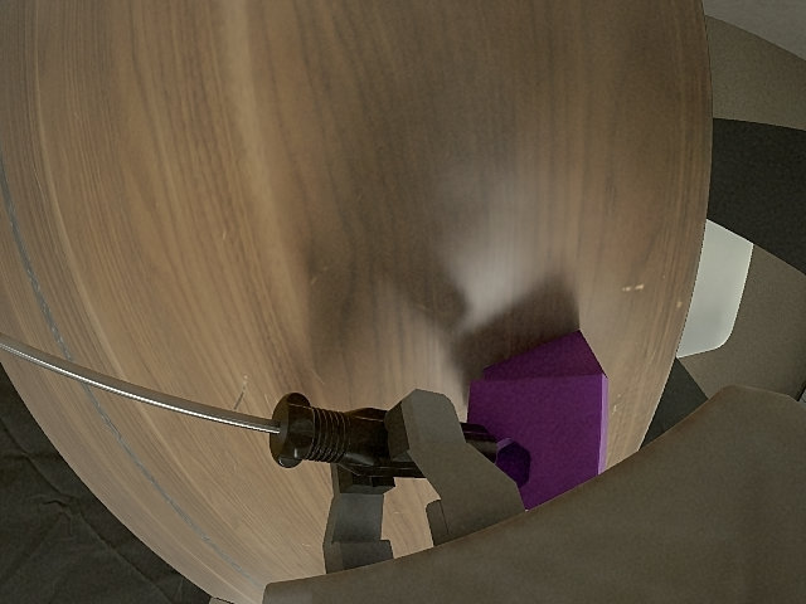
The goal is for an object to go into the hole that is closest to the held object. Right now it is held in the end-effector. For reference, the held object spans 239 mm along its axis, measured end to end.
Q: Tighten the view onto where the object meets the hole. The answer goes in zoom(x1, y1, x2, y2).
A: zoom(330, 320, 600, 590)
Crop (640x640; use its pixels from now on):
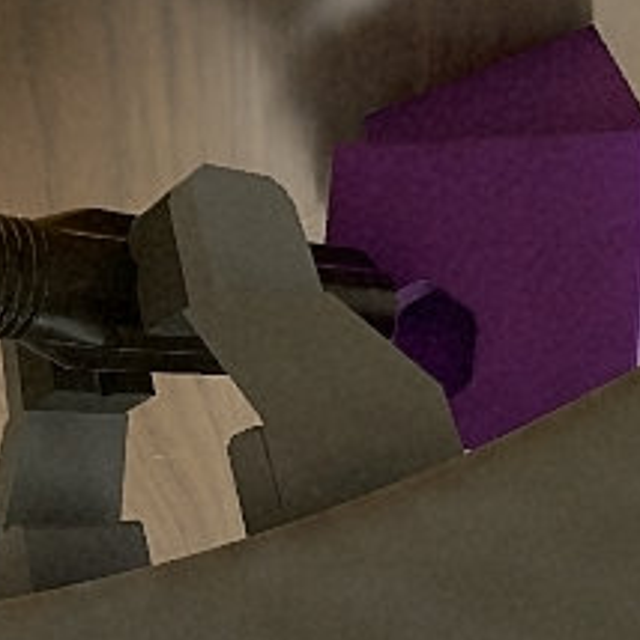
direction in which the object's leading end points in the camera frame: [0.79, 0.31, 0.53]
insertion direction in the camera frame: [0.65, 0.35, 0.67]

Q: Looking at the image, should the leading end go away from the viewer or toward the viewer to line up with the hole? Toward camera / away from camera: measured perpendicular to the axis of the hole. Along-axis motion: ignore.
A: toward

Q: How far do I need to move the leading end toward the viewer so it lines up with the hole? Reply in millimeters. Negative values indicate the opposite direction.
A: 9.9
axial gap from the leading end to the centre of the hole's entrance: 2.7 mm

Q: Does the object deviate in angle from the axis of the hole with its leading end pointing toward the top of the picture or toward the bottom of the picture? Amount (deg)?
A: 0°
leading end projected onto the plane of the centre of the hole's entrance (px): [369, 311]
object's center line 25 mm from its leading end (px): [260, 305]

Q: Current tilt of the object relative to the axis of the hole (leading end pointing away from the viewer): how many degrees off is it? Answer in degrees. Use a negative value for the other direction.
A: -12
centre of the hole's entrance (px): [417, 346]
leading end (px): [362, 311]
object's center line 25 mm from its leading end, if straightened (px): [285, 307]
